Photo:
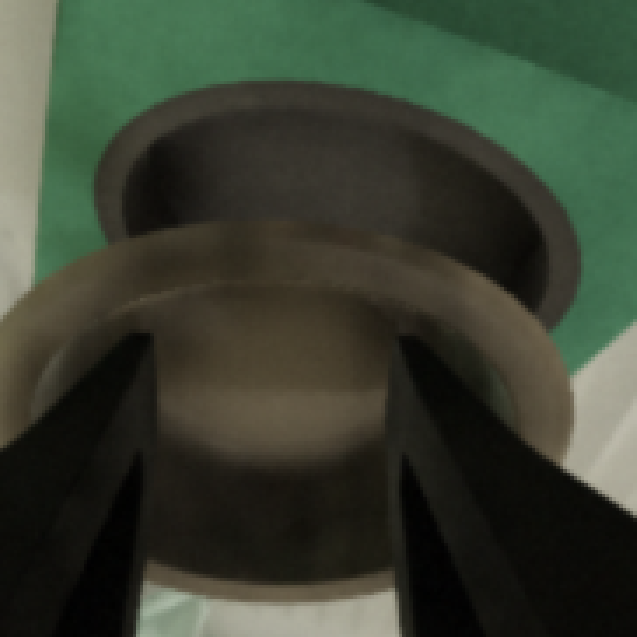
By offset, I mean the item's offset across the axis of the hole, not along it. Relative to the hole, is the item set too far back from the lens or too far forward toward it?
Too far back from the lens, 9.6 mm.

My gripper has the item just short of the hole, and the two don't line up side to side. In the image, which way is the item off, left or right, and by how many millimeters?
Left, 3.6 mm

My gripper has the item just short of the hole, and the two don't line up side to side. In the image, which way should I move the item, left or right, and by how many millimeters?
Right, 3.6 mm

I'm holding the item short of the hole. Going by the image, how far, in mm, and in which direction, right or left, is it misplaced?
3.6 mm, left

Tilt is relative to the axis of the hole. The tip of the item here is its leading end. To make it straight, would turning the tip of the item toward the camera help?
Yes

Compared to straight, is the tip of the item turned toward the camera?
No

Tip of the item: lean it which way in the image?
Right
